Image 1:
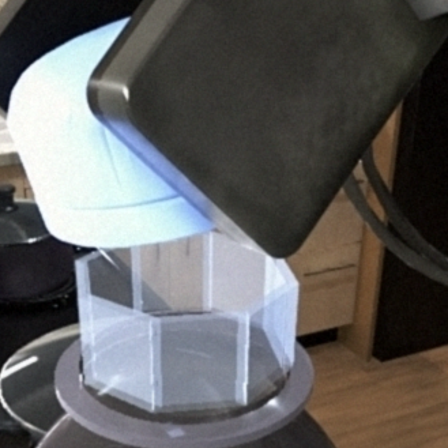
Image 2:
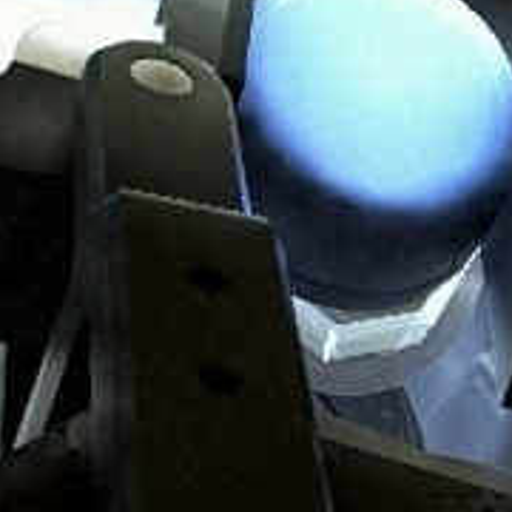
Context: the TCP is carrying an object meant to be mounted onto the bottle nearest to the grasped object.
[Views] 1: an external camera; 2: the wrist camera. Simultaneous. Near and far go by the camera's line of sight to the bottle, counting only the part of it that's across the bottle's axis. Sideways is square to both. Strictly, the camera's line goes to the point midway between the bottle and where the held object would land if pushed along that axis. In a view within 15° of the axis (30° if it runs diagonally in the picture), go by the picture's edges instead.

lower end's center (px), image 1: (191, 176)
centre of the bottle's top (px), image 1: (183, 271)
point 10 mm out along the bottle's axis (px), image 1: (182, 188)
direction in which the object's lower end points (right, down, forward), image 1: [0.26, 0.81, 0.53]
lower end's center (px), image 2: (343, 158)
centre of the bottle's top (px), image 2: (360, 207)
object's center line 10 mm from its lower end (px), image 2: (368, 107)
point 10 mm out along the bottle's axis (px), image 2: (372, 182)
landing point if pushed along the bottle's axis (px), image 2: (330, 190)
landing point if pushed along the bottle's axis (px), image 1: (191, 283)
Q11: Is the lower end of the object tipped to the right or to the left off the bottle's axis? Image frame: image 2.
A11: left
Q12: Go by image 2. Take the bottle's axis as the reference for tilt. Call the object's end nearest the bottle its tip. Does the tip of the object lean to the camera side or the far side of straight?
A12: It leans to the camera side, by 16°.
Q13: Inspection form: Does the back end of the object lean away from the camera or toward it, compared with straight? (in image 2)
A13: The back end leans 16° away from the camera.
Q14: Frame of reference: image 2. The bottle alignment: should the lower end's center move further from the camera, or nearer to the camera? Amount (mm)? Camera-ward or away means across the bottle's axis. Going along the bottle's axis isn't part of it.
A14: 0.2 mm nearer
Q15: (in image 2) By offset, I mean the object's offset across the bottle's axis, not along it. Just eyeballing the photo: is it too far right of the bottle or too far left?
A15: It's too far left.
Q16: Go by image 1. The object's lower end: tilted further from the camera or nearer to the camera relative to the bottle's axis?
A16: further
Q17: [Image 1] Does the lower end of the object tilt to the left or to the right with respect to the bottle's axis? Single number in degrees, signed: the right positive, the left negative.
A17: 16
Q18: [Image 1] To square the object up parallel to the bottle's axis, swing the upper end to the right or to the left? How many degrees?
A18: 16 degrees right
